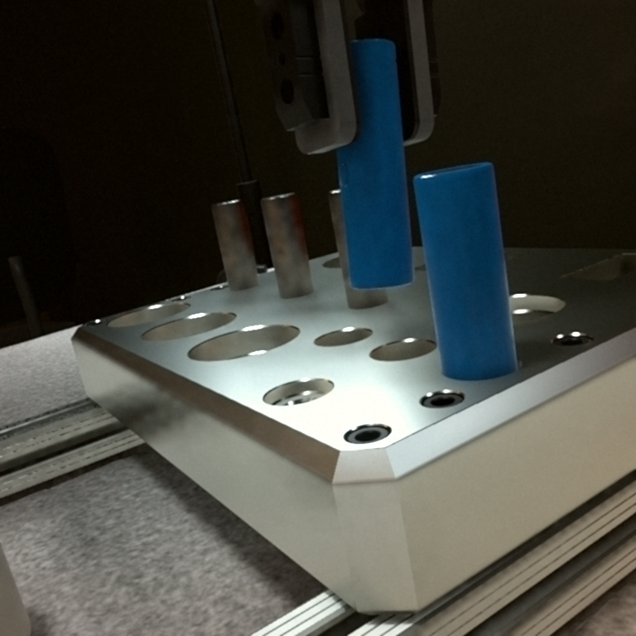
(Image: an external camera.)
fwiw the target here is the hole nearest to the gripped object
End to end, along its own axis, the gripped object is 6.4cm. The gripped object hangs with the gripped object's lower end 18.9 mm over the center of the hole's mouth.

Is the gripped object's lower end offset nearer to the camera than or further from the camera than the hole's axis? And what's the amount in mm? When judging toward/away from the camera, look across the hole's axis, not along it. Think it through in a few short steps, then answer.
Bottom at (382, 285), hole at (402, 349)
Gap along the axis ≈ 18.9 mm
Pushed straight in, it lands at (393, 348)
Its miss has a component of 3.0 px further from the camera
Scale that way ≈ 1.04 px/mm
Offset = 3.0 / 1.04 = 2.9 mm
Answer: Further, 2.9 mm
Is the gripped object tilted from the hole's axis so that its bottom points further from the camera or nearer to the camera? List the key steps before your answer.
If it were straight, the gripped object would be seen about 78° from end-on
It's seen about 83° from end-on
Its tail end leans 83 - 78 = 5° further from the camera, so its bottom points nearer to the camera
Answer: Nearer
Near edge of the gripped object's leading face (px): (383, 289)
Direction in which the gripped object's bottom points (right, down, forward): [0.11, 0.98, 0.16]
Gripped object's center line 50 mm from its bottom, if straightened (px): (351, 101)
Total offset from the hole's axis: 3.9 mm
